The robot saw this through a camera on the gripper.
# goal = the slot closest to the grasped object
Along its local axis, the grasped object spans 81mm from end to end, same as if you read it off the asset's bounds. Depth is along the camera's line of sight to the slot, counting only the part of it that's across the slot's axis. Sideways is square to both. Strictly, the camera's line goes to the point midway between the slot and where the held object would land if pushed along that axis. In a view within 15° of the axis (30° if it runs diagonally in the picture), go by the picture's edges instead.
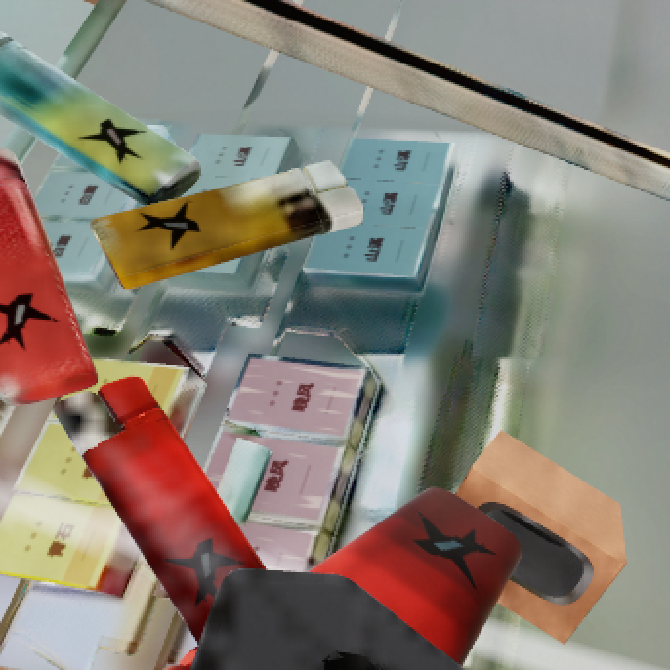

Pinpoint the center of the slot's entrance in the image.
[527, 554]
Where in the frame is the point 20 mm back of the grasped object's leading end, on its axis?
[437, 564]
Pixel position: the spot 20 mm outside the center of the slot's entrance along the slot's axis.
[515, 595]
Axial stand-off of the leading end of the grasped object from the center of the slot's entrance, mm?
14.8 mm
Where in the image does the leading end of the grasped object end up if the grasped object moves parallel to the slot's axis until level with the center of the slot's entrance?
[483, 505]
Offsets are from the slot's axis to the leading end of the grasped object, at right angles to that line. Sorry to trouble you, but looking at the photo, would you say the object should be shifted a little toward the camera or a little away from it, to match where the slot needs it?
away
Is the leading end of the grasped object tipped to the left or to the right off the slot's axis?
Right
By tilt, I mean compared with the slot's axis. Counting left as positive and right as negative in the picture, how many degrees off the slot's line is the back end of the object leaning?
5°
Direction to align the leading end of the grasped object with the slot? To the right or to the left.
Right
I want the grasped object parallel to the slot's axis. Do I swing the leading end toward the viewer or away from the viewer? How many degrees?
1 degree toward
